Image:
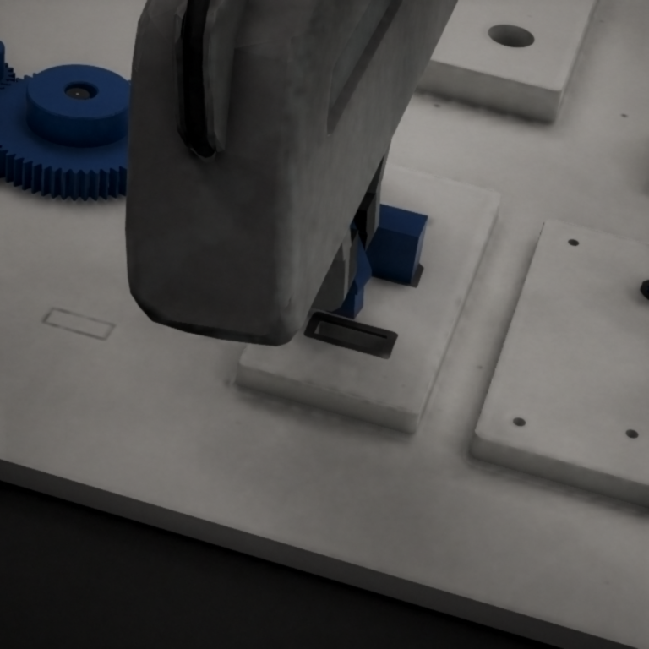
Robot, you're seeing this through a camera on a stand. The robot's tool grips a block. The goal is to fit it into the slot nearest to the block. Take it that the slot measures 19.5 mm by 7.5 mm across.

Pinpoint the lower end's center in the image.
x=327, y=304

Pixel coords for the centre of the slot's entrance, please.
x=350, y=334

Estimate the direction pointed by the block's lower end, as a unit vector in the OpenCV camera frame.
[-0.03, 0.79, 0.61]

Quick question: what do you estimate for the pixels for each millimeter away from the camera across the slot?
2.2

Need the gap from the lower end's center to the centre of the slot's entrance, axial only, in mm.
4 mm

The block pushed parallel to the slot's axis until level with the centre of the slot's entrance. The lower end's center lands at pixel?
x=325, y=315

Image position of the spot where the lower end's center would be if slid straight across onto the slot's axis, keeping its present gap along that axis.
x=352, y=322

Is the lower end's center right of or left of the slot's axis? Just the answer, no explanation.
left

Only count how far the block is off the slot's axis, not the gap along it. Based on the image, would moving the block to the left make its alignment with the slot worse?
Yes

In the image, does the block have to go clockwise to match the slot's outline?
No.

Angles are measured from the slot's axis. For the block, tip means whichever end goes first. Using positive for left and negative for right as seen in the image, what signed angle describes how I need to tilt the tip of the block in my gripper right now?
6°

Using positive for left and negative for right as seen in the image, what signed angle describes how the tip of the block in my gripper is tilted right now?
-6°

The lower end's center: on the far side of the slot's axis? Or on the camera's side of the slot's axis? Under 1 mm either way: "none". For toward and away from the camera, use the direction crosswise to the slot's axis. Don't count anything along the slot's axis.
far side

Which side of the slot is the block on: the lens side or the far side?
the far side

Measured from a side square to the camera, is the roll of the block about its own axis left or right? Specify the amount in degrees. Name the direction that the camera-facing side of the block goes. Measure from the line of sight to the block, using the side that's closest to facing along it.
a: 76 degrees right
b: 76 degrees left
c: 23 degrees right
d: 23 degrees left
d
